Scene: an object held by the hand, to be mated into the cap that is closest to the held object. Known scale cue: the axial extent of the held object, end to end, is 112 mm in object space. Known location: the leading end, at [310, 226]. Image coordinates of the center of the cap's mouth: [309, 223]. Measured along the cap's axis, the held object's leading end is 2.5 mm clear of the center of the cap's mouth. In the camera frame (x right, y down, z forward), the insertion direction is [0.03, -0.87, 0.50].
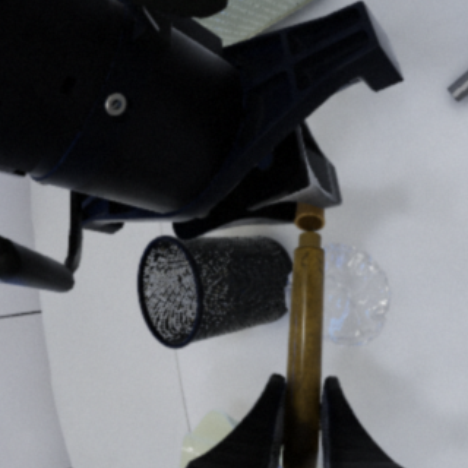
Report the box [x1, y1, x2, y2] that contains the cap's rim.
[297, 215, 322, 230]
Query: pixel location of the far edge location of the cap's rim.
[309, 230]
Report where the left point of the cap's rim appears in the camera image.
[297, 222]
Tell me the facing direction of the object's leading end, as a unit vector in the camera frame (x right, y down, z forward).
[0.04, -0.92, 0.38]
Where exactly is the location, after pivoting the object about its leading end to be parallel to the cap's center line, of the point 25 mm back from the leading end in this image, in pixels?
[308, 272]
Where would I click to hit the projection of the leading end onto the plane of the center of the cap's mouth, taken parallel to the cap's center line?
[310, 222]
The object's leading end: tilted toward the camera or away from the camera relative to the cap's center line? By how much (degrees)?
7.4° toward
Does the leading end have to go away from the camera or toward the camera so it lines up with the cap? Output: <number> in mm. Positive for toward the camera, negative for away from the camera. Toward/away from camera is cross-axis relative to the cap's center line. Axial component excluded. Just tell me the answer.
-0.4
